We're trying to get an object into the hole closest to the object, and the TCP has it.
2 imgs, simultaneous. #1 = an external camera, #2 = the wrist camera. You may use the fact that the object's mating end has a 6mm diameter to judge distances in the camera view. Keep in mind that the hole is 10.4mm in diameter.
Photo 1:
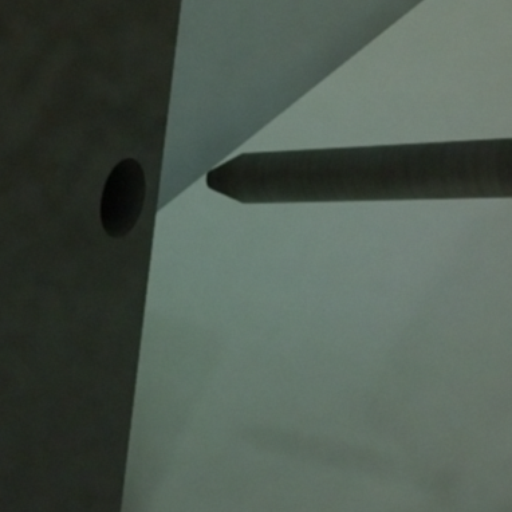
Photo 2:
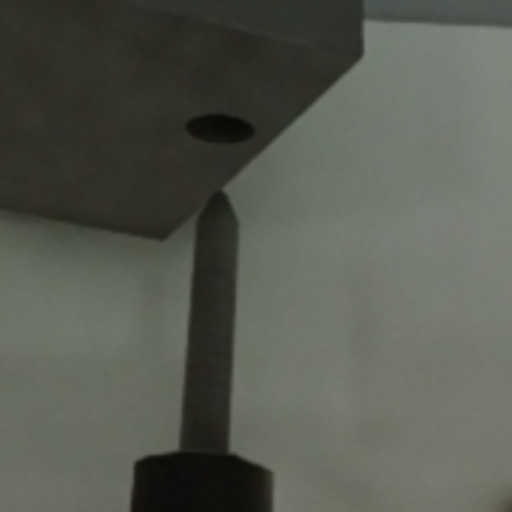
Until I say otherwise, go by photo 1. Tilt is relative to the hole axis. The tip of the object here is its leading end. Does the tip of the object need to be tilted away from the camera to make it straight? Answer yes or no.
no

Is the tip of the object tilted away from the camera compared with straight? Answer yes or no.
yes

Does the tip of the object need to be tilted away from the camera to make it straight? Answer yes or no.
no

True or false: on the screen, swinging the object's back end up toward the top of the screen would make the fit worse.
True

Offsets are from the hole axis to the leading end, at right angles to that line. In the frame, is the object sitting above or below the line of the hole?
Above

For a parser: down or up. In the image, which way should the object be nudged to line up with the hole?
down

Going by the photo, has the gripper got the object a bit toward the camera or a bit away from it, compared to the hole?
A bit toward the camera, 1.8 mm.
